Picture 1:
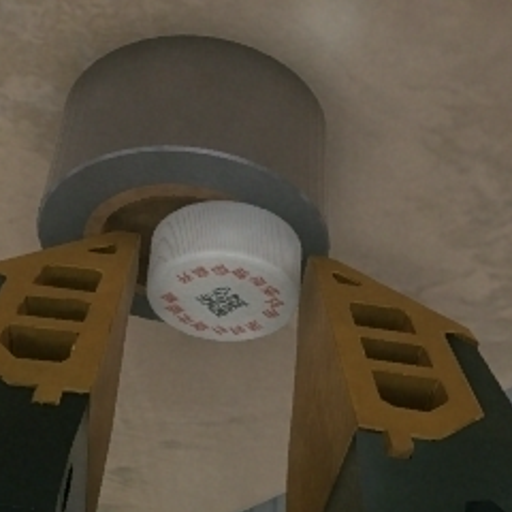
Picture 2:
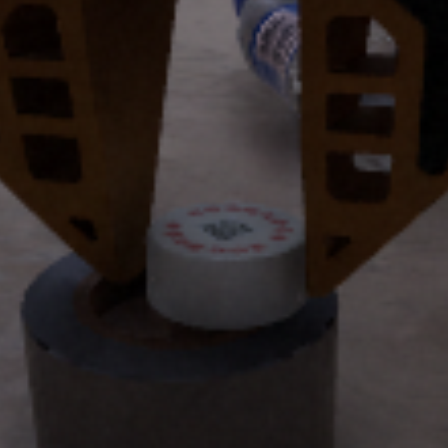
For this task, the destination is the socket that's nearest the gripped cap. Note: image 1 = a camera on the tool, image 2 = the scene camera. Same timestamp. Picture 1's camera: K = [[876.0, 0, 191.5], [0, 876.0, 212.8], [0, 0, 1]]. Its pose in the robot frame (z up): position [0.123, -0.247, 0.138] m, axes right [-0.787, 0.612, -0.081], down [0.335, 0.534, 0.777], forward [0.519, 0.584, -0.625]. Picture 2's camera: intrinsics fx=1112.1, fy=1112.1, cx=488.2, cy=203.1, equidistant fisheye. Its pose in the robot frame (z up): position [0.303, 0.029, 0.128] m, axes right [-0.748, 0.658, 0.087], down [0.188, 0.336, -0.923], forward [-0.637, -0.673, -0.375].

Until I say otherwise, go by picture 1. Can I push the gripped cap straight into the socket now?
No. Shift the gripped cap 0.0090 m left and 0.0018 m away from the camera. Then guide it straight in.
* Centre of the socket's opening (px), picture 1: (181, 248)
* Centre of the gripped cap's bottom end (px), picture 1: (226, 249)
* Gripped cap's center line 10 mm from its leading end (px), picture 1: (222, 289)
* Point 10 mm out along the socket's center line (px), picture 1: (177, 289)
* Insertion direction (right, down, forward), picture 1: [0.08, -0.78, 0.62]
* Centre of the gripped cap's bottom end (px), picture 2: (227, 292)
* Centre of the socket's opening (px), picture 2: (179, 295)
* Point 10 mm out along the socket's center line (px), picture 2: (177, 246)
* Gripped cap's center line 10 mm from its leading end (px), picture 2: (227, 243)
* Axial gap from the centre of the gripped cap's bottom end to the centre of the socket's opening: 0.0005 m
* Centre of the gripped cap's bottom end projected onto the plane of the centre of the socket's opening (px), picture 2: (227, 294)
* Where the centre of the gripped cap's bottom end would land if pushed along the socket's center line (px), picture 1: (226, 247)
